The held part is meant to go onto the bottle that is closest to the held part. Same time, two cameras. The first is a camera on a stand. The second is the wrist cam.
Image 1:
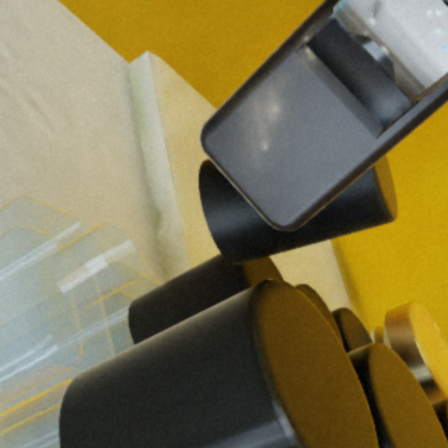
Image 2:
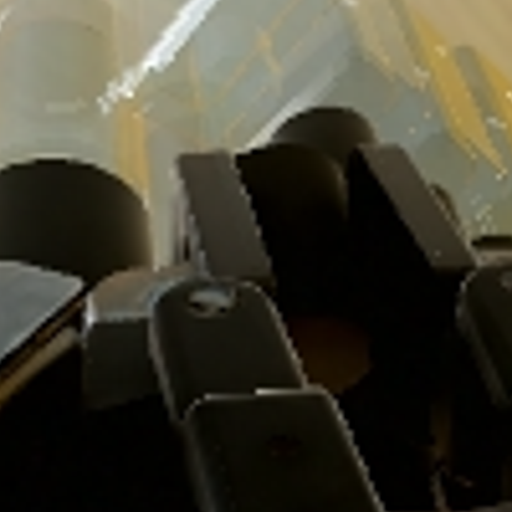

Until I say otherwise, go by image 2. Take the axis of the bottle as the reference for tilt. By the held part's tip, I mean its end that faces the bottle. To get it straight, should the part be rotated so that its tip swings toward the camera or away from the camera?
Away from the camera
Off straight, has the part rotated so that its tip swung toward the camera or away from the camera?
Toward the camera
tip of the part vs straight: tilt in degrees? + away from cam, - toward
-12°
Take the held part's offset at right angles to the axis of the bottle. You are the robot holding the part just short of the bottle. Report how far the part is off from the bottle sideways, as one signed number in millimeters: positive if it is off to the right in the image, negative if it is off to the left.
+2 mm
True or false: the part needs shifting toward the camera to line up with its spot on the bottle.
True
